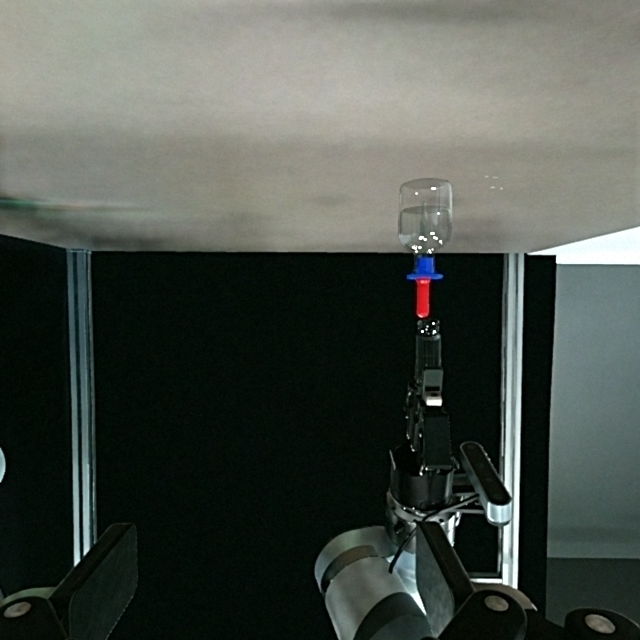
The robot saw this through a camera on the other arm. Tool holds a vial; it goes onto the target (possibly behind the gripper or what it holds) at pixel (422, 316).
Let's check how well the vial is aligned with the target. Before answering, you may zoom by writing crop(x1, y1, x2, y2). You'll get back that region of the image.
crop(380, 280, 480, 380)
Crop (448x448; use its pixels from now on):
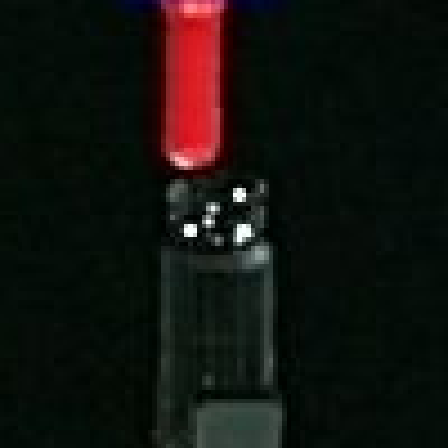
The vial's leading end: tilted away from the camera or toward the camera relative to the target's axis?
toward
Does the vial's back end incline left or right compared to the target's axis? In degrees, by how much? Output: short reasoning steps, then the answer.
Leading end at (216, 185)
50 mm back along its center line: (217, 371)
If it were straight, that would be at (213, 387)
The difference has a component of 3.6 px right
At about 4.11 px/mm, that's 3.6 / 4.11 = 0.9 mm
Its back end leans asin(0.9 / 50) = 1° that way, so its leading end points left
Answer: right, 1°
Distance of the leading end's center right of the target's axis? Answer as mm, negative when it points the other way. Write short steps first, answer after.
Leading end at (216, 185), target at (191, 165)
Gap along the axis ≈ 4.7 mm
Pushed straight on, it lands at (216, 165)
Its miss has a component of 25.5 px right
Scale that way ≈ 4.16 px/mm
Offset = 25.5 / 4.16 = 6.1 mm
Answer: 6.1
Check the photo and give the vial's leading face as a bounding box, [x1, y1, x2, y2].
[167, 170, 265, 200]
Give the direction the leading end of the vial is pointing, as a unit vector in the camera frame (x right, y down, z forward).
[-0.08, -0.95, -0.31]
